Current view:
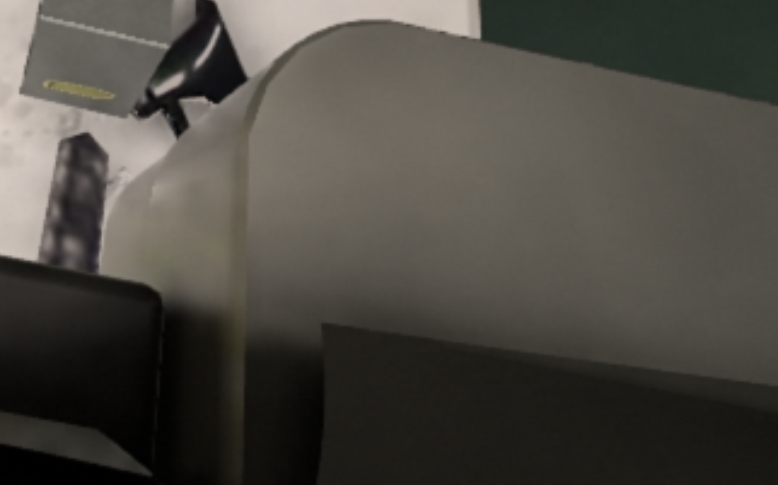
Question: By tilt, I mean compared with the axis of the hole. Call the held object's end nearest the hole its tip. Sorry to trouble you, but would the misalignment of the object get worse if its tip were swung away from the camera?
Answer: No

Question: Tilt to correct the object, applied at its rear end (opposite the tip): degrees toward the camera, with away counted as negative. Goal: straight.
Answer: 4.4°

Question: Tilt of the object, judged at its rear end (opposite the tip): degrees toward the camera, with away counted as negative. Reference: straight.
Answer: -4.4°

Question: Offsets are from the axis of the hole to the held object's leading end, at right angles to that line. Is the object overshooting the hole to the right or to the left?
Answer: right

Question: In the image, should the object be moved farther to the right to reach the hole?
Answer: No

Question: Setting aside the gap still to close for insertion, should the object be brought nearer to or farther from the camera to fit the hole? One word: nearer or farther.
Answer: nearer

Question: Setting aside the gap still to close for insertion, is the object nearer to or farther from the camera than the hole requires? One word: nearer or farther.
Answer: farther

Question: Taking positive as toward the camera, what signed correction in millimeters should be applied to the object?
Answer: +13.3 mm
